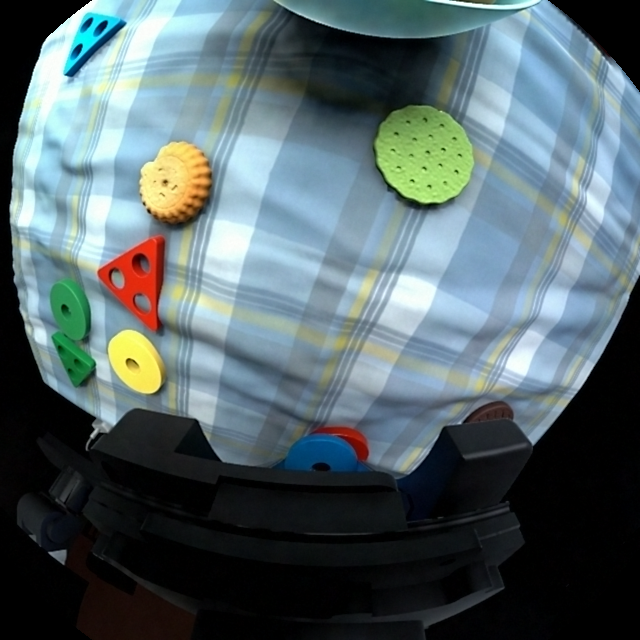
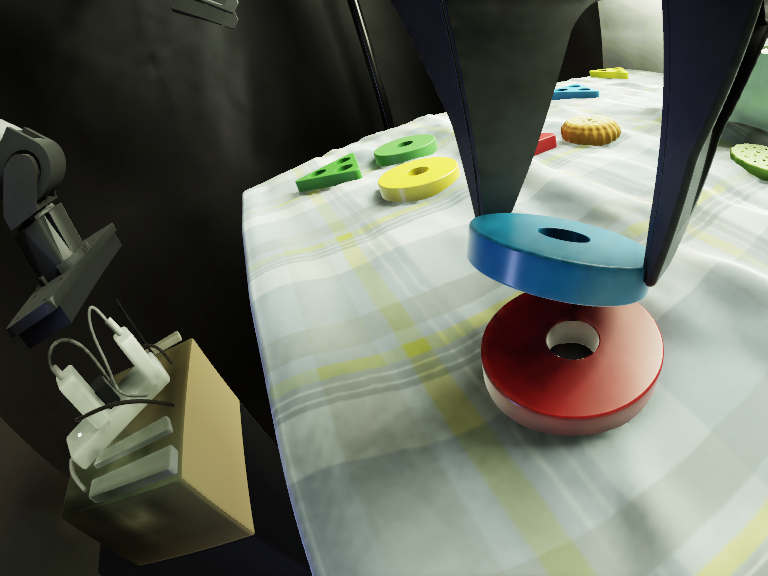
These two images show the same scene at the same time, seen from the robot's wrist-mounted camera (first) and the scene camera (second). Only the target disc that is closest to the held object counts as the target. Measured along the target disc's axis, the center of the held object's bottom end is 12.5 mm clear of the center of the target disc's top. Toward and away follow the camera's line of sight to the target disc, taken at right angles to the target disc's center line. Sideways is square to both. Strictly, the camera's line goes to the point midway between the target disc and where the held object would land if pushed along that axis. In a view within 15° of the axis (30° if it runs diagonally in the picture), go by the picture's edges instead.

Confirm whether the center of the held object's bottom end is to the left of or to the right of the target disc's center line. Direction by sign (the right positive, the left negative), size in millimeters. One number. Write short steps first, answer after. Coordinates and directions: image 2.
Leading end at (558, 267), target disc at (573, 338)
Gap along the axis ≈ 12.5 mm
Pushed straight on, it lands at (558, 307)
Its miss has a component of 15.0 px to the left
Scale that way ≈ 3.95 px/mm
Offset = 15.0 / 3.95 = 3.8 mm
Answer: -3.8
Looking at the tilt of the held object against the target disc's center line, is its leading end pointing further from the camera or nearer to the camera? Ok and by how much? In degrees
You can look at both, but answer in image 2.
nearer, 18 deg
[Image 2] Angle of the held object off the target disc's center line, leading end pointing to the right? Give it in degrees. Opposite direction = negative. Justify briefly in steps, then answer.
Leading end at (558, 267)
10 mm back along its center line: (565, 226)
If it were straight, that would be at (556, 230)
The difference has a component of 9.1 px to the right
At about 4.27 px/mm, that's 9.1 / 4.27 = 2.1 mm
Its back end leans asin(2.1 / 10) = 12° that way, so its leading end points to the left
Answer: -12
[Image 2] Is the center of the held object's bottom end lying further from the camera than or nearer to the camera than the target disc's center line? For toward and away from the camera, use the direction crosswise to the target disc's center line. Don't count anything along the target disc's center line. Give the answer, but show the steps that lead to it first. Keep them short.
Image 2: leading end at (558, 267), target disc at (573, 338)
Image 1: leading end at (321, 464), target disc at (335, 455)
Let g be the gap along the axis, d the offset away from image 2's camera, and s the offset to the right in image 2
s ≈ -3.8 mm
In image 2 it looks 16.7 mm out along the axis: 0.71 g + 0.71 d + 0.02 s = 16.7
In image 1 it looks 5.5 mm out along the axis: 0.81 g - 0.51 d - 0.29 s = 5.5
Solving: g = 12.5 mm, d = 11.2 mm
Answer: further
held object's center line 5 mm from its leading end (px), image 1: (321, 468)
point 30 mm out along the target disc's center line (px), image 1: (335, 493)
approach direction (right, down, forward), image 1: [0.05, -0.43, 0.90]
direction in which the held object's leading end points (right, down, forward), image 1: [0.03, -0.06, 1.00]
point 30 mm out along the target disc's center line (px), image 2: (573, 224)
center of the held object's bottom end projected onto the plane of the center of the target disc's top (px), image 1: (322, 448)
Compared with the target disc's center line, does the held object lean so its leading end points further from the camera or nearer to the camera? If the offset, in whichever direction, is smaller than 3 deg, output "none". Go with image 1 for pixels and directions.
further
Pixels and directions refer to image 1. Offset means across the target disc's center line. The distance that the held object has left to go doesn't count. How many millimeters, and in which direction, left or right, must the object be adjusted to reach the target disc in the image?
9.1 mm, right
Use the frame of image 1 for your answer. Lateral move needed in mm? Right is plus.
9.1 mm
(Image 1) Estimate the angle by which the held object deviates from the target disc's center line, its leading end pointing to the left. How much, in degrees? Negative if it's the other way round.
1
